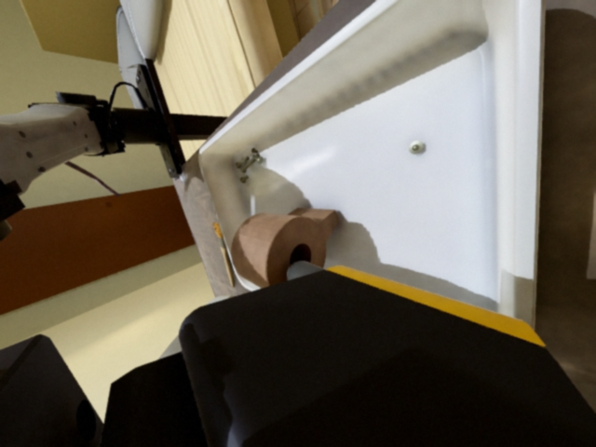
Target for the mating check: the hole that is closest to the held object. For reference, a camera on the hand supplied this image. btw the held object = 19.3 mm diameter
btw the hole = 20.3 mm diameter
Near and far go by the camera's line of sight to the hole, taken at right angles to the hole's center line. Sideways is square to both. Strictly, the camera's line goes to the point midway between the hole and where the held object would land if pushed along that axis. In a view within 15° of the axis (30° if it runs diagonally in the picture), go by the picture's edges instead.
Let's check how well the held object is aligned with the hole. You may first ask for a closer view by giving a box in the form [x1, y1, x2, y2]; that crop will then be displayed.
[230, 220, 330, 320]
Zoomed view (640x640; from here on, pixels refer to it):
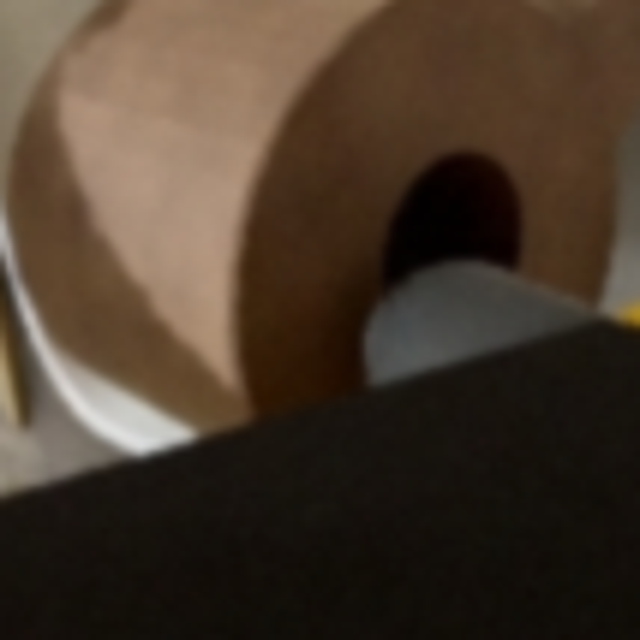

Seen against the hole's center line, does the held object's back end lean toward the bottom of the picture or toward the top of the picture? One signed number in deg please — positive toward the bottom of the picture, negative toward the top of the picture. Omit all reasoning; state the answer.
7

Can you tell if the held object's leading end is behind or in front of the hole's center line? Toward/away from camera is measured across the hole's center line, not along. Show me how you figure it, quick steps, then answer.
Leading end at (417,328), hole at (456,249)
Gap along the axis ≈ 1.3 mm
Pushed straight in, it lands at (408,325)
Its miss has a component of 21.1 px toward the viewer
Scale that way ≈ 6.72 px/mm
Offset = 21.1 / 6.72 = 3.1 mm
=> in front

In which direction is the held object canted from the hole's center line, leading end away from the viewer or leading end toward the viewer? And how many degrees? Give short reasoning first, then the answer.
If it were straight, the held object would be seen about 48° from end-on
It's seen about 37° from end-on
Its back end leans 48 - 37 = 11° toward the viewer, so its leading end points away from the viewer
=> away, 11 degrees

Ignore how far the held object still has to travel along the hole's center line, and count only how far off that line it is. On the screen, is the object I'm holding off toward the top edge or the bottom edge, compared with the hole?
bottom

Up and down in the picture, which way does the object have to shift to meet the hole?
Up

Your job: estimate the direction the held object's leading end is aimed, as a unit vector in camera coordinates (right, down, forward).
[-0.52, -0.12, 0.84]

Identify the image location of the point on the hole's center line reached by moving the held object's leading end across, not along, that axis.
(465,251)

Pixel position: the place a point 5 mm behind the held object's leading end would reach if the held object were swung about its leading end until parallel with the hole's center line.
(453,343)
